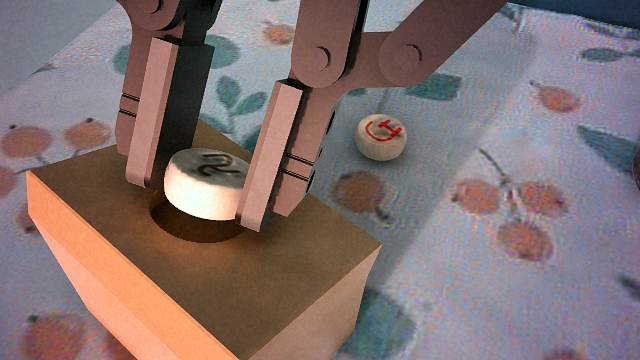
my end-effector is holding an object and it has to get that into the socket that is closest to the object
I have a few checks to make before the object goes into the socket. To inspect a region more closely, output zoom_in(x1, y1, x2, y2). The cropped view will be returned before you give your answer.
zoom_in(100, 120, 300, 320)
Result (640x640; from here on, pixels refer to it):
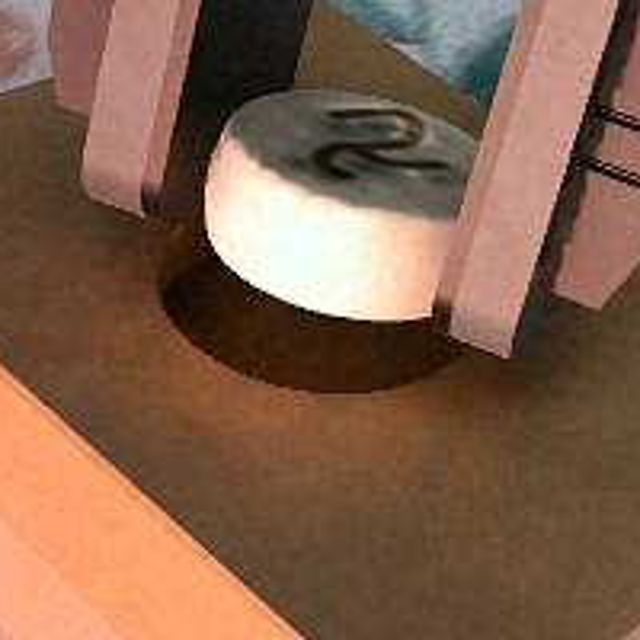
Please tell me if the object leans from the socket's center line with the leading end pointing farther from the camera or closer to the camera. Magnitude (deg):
closer, 10 deg
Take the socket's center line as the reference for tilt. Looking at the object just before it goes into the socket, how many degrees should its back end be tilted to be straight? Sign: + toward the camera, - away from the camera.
+10°
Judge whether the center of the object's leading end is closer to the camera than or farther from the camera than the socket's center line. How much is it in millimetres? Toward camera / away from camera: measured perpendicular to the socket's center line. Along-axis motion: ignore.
farther, 1.1 mm
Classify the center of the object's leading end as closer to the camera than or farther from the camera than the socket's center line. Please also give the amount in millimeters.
farther, 1.1 mm
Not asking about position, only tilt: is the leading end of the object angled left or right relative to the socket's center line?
left
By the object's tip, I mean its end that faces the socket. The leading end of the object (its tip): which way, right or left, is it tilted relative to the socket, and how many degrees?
Left, 2°
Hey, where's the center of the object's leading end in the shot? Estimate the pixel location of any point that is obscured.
[346, 252]
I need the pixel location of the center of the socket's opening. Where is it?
[323, 283]
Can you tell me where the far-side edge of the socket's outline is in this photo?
[341, 191]
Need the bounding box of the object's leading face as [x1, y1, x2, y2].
[203, 187, 481, 327]
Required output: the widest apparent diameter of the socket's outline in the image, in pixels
326 px
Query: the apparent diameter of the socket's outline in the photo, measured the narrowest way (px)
202 px
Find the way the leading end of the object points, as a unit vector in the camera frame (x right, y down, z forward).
[-0.29, 0.88, 0.38]
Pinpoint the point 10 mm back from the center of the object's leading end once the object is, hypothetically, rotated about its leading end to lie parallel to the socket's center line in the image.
[364, 157]
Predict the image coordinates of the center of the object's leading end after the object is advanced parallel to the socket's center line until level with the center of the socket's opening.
[341, 277]
